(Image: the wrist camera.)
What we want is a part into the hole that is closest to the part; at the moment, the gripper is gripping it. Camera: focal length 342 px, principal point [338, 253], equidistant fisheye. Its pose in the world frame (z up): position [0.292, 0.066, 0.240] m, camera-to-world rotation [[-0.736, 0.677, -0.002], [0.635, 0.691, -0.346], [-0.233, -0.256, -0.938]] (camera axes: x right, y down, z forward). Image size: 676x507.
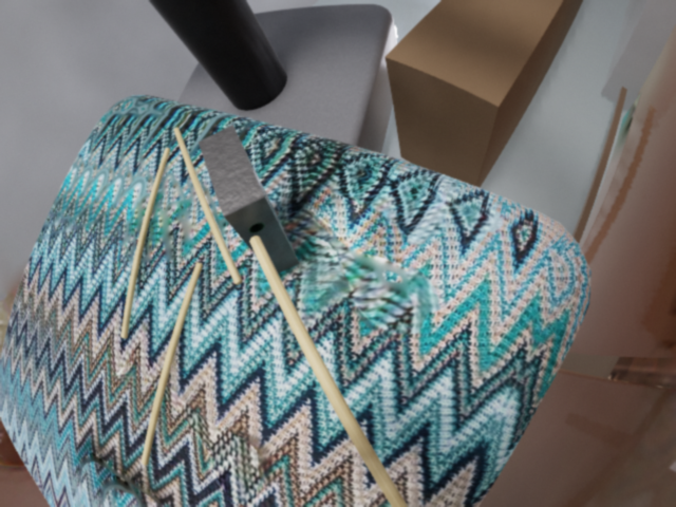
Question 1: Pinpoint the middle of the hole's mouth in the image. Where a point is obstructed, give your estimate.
[256, 227]
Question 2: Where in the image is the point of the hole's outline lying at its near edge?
[255, 224]
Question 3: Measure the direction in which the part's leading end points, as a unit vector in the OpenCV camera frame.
[-0.47, -0.83, 0.30]
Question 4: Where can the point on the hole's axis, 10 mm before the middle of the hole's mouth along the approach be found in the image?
[263, 243]
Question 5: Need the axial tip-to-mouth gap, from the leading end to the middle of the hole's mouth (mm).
6.1
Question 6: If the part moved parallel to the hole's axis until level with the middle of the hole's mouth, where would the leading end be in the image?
[250, 228]
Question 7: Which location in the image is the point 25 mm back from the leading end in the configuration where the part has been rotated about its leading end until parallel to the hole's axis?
[271, 278]
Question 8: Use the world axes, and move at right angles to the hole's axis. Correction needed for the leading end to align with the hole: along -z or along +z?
-z
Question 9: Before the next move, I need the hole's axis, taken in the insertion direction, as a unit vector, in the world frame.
[-0.24, -0.97, 0.00]
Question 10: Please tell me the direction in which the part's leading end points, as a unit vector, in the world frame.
[-0.21, -0.98, 0.04]
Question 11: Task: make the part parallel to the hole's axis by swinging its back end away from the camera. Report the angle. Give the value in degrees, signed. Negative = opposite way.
-2
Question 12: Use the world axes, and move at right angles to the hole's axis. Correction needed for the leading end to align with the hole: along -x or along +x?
-x
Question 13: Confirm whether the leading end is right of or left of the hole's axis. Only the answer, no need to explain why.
Left
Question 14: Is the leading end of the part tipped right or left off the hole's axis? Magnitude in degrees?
2° left
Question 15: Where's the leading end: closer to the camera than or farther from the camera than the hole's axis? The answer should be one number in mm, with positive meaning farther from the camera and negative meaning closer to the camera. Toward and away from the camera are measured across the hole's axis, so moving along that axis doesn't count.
-2.2
